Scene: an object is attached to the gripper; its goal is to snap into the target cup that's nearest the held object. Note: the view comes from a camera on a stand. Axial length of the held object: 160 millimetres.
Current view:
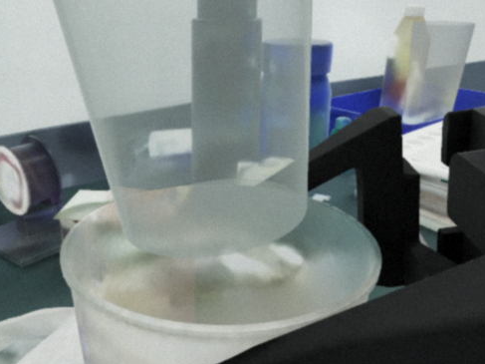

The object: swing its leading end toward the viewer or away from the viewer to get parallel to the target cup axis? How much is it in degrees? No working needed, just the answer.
0°

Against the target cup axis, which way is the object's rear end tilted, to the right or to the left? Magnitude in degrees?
Left, 7°

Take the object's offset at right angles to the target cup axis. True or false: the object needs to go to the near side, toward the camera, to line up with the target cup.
True

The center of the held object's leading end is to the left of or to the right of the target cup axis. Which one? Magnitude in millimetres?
Left, 1.8 mm

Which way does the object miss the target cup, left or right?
left
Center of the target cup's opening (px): (219, 237)
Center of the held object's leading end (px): (213, 212)
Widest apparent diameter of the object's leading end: 186 px
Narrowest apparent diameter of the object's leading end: 76 px
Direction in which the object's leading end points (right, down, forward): [0.13, 0.88, 0.45]
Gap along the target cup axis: 5.8 mm
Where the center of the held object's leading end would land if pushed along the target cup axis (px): (213, 231)
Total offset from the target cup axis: 4.7 mm
